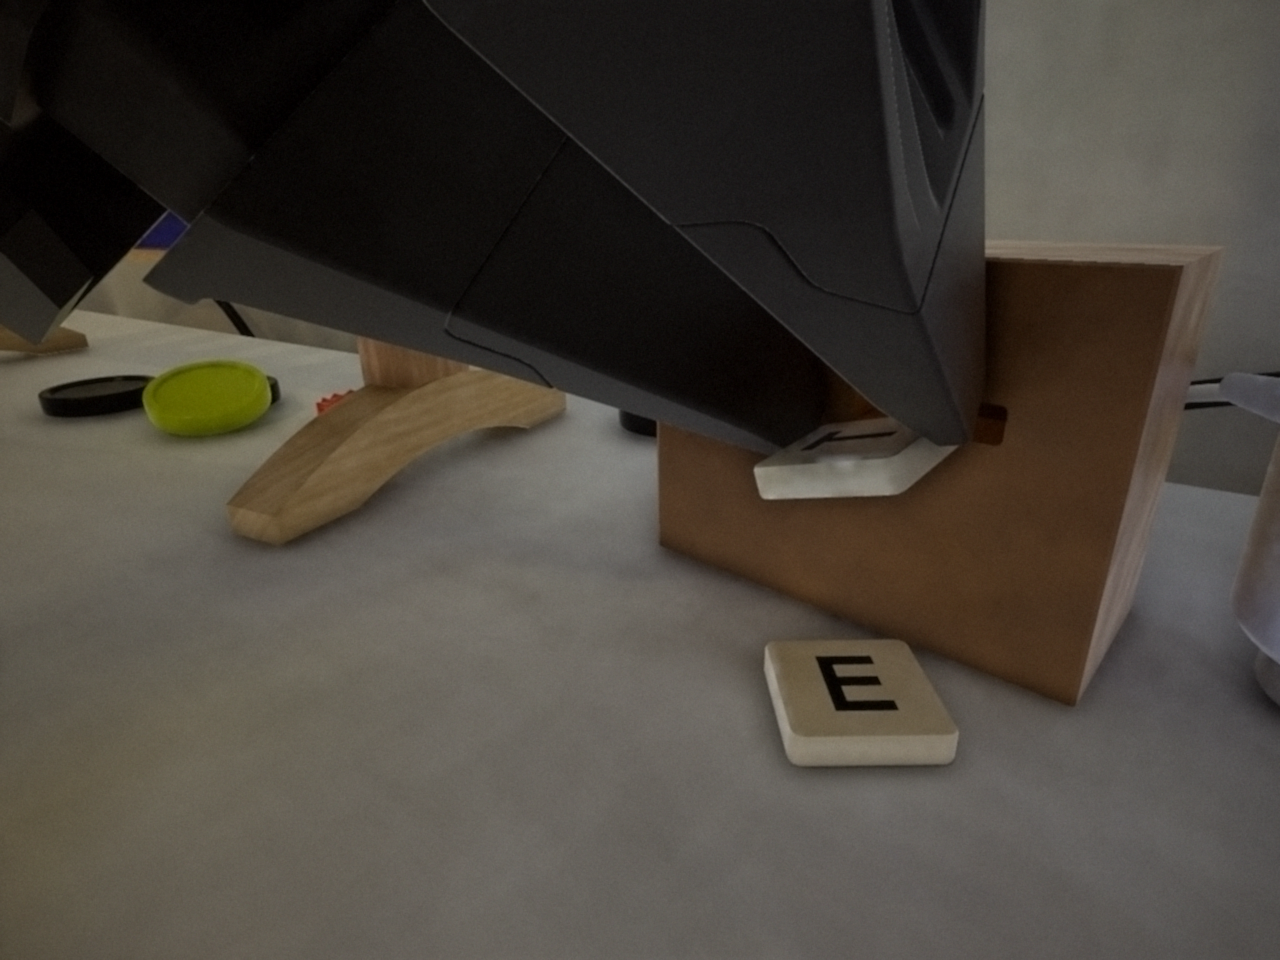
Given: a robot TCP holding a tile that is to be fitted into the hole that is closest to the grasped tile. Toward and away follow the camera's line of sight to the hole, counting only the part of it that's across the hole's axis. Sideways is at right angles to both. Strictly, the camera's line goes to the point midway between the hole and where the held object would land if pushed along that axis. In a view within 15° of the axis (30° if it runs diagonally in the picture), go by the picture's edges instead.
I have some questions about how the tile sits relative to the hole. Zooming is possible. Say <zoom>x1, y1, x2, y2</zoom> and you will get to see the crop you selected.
<zoom>740, 300, 1060, 620</zoom>
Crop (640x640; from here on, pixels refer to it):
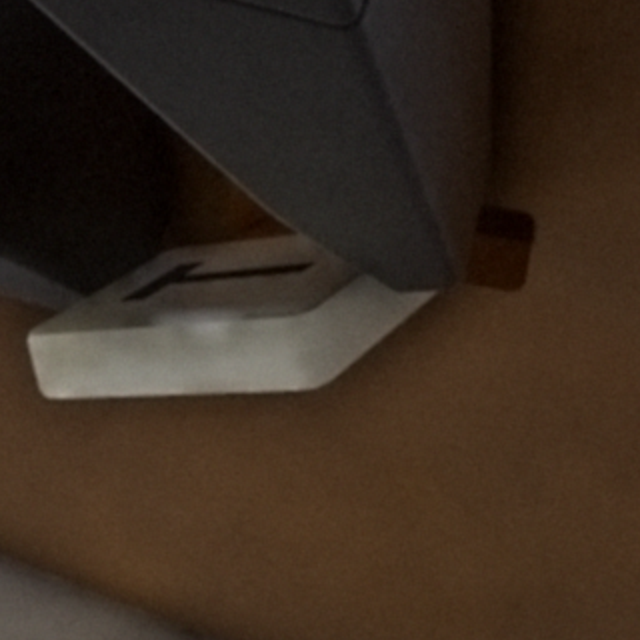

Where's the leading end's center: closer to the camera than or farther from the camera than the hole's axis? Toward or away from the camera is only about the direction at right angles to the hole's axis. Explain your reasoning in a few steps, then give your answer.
Leading end at (300, 265), hole at (370, 224)
Gap along the axis ≈ 1.2 mm
Pushed straight in, it lands at (308, 260)
Its miss has a component of 71.4 px farther from the camera
Scale that way ≈ 14.26 px/mm
Offset = 71.4 / 14.26 = 5.0 mm
So: farther

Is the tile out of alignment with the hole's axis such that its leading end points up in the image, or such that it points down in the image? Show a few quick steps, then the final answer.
Leading end at (300, 265)
10 mm back along its center line: (231, 311)
If it were straight, that would be at (228, 302)
The difference has a component of 9.8 px down in the image
At about 16.09 px/mm, that's 9.8 / 16.09 = 0.6 mm
Its rear end leans asin(0.6 / 10) = 3° that way, so its leading end points up in the image
So: up

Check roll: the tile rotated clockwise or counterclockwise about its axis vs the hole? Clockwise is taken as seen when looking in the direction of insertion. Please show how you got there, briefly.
Across its leading end, its midline runs from (293, 232) to (307, 297)
Matched to the hole, that would run from (303, 233) to (297, 296)
So it's rolled about 17° counterclockwise
So: counterclockwise
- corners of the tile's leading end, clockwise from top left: (166, 247), (439, 215), (452, 285), (180, 307)
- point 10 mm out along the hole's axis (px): (301, 260)
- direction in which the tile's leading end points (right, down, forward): [0.66, -0.34, 0.67]
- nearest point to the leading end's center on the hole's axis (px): (362, 228)
